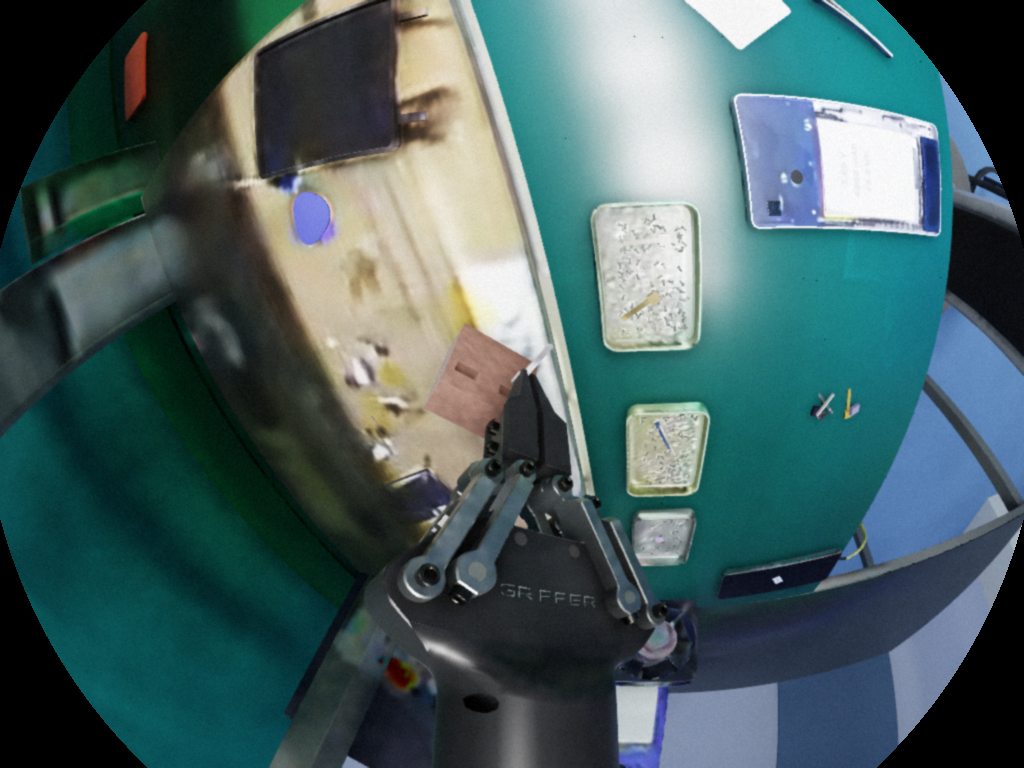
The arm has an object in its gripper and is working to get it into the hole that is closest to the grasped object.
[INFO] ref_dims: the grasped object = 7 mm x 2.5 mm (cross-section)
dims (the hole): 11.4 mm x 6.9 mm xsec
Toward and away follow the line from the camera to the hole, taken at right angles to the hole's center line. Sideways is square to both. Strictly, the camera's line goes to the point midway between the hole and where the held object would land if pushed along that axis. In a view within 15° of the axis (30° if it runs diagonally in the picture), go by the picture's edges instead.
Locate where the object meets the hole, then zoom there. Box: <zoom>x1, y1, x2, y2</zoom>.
<zoom>480, 320, 580, 420</zoom>
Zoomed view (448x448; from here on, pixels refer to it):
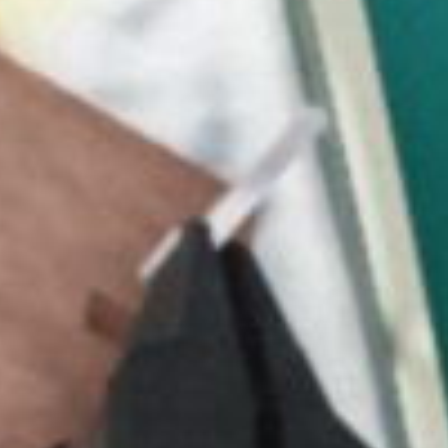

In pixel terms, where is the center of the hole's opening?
(130, 331)

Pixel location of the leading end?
(167, 288)

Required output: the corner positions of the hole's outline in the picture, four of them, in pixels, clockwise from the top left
(90, 287), (177, 334), (171, 375), (82, 327)

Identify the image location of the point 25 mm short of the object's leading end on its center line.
(300, 136)

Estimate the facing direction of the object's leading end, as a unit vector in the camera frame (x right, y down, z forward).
[-0.54, 0.63, 0.56]

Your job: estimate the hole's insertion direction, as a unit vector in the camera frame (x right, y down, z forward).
[-0.52, 0.62, 0.58]

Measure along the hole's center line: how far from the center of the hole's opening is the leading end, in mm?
4 mm

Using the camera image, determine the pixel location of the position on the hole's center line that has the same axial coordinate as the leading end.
(148, 309)

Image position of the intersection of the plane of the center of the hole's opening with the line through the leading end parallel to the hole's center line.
(149, 309)

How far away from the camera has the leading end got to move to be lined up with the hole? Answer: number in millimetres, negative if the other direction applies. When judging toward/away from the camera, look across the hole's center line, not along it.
-5

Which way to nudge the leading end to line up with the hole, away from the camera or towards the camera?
Towards

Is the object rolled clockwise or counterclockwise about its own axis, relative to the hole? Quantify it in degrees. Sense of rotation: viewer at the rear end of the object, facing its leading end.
Can't tell exactly from this view: somewhere between 15 deg clockwise and 12 deg counterclockwise. I'd look again from closer, or from another side.

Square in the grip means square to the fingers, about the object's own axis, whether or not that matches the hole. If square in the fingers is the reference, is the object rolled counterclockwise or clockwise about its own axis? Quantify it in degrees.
Can't tell exactly from this view: somewhere between 18 deg clockwise and 10 deg counterclockwise. A closer look or another angle would help.

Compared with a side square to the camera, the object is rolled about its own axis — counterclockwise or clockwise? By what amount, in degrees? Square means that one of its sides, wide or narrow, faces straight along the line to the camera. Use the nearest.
Can't tell exactly from this view: somewhere between 8 deg counterclockwise and 36 deg counterclockwise. A closer look or another angle would help.

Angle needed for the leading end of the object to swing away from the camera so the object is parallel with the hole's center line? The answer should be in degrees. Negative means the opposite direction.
2

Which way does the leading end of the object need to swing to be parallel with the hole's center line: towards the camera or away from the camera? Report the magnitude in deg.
Away, 2 deg
